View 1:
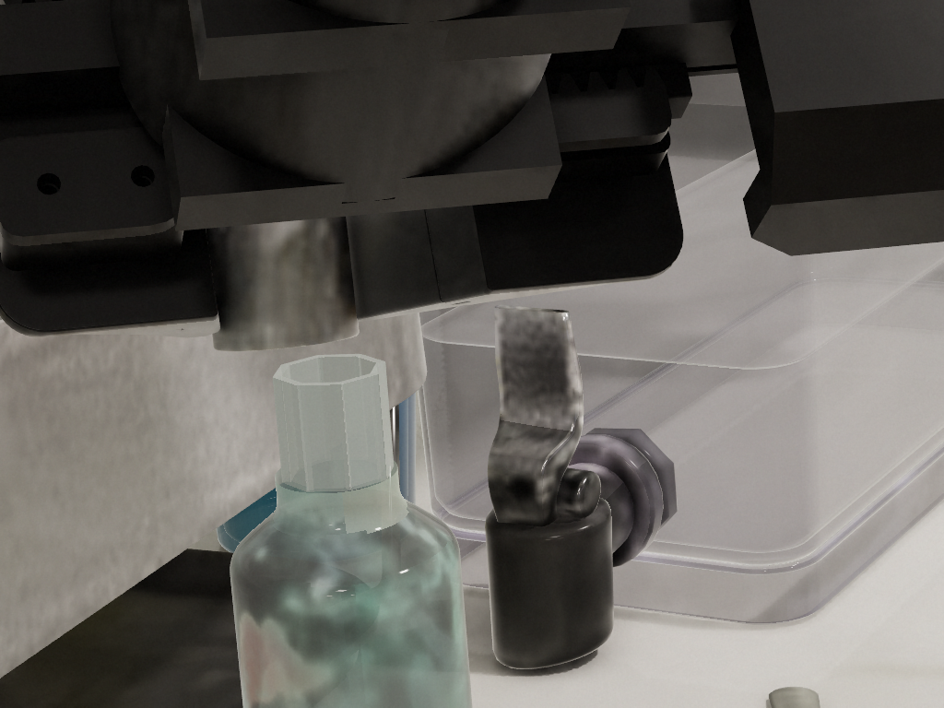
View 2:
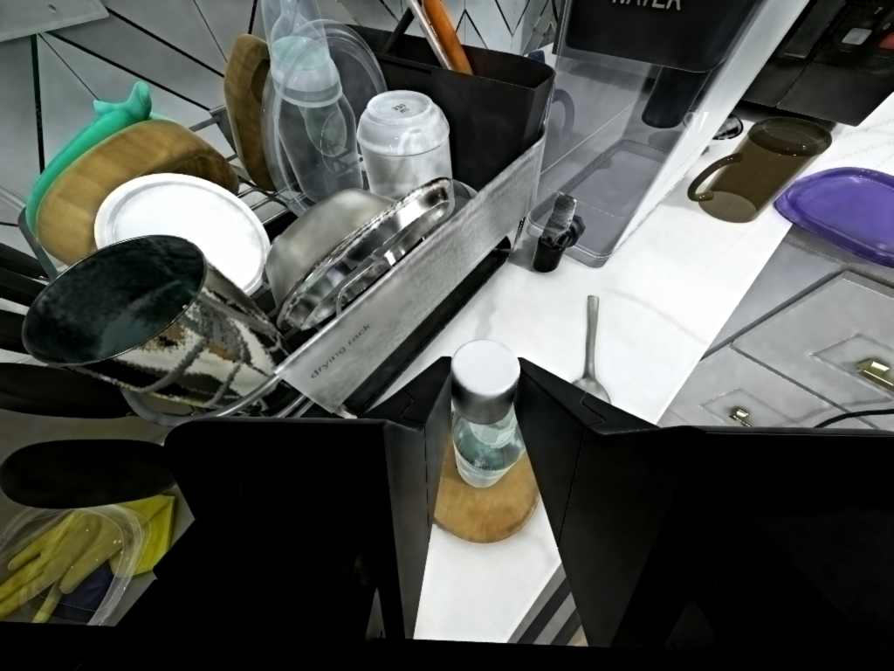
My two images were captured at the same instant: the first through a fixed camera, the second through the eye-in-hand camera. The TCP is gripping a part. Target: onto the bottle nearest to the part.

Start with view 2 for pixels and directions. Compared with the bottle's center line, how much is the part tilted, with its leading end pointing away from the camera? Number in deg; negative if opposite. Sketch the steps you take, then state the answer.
If it were straight, the part would be seen about 19° from end-on
It's seen about 30° from end-on
Its upper end leans 30 - 19 = 11° farther from the camera, so its leading end points closer to the camera
Answer: -11
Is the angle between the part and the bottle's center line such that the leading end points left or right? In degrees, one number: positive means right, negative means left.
2
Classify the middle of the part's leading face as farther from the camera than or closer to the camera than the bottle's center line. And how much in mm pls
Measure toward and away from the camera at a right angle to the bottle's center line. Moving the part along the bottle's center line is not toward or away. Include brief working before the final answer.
View 2: leading end at x=481, y=396, bottle at x=496, y=410
View 1: leading end at x=286, y=341, bottle at x=329, y=369
Let g be the gap along the axis, d the offset away from view 2's camera, and s the offset to the right in view 2
s ≈ -6.6 mm
In view 2 it looks 2.9 mm out along the axis: 0.3 g + 0.95 d + 0.09 s = 2.9
In view 1 it looks 4.9 mm out along the axis: 0.96 g + 0.28 d - 0.03 s = 4.9
Solving: g = 4.2 mm, d = 2.3 mm
Answer: farther, 2.3 mm
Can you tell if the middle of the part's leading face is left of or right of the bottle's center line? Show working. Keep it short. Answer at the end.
Leading end at x=481, y=396, bottle at x=496, y=410
Gap along the axis ≈ 4.2 mm
Pushed straight on, it lands at x=481, y=399
Its miss has a component of 17.5 px left
Scale that way ≈ 2.63 px/mm
Offset = 17.5 / 2.63 = 6.7 mm
Answer: left
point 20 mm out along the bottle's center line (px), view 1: x=318, y=245
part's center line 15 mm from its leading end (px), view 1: x=276, y=247
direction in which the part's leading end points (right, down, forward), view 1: [0.10, 0.99, 0.10]
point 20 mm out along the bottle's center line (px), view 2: x=502, y=392
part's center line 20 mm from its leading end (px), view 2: x=485, y=365
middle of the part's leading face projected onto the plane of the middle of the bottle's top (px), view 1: x=289, y=367
